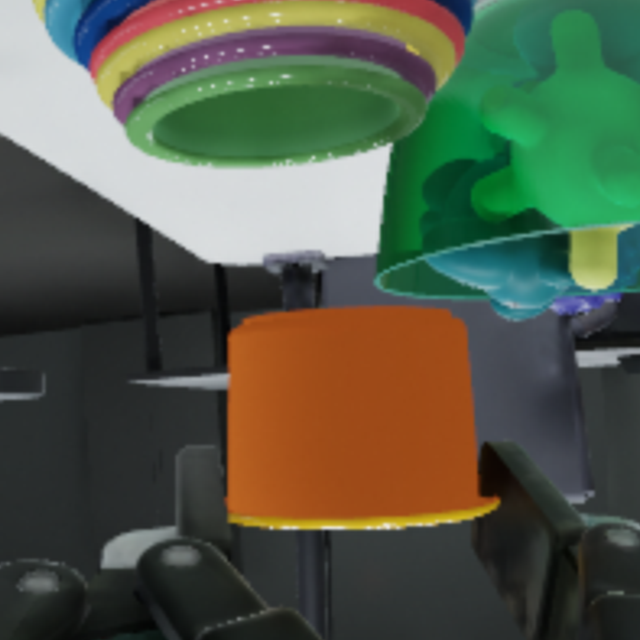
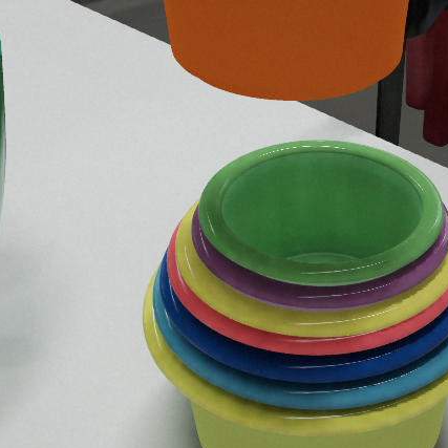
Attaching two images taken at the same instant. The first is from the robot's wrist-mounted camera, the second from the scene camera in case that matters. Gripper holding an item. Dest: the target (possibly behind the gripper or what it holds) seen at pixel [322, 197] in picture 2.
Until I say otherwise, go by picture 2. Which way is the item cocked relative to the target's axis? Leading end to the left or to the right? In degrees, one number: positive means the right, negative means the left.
-0.4

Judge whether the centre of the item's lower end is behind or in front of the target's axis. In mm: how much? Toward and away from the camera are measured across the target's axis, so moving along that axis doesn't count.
in front, 6.4 mm

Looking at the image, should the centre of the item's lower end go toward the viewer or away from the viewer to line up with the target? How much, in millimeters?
away, 6.4 mm

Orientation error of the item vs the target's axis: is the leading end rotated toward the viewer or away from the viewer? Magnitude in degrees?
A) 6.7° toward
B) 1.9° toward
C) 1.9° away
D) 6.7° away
B

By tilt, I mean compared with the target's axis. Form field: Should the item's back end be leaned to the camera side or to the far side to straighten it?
The back end should be leaned 1.9° to the camera side.
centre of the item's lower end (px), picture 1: [346, 316]
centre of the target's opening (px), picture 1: [277, 130]
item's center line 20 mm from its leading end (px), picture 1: [351, 430]
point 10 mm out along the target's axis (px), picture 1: [282, 182]
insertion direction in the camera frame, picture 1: [-0.07, -1.00, -0.03]
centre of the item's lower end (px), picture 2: [289, 59]
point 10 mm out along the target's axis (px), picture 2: [323, 158]
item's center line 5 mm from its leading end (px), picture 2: [288, 33]
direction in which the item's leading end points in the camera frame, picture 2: [-0.07, 0.81, 0.59]
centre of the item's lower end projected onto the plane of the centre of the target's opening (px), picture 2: [292, 213]
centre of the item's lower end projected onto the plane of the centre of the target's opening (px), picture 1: [328, 125]

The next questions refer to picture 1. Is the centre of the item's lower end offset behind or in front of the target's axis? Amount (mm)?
in front, 0.5 mm
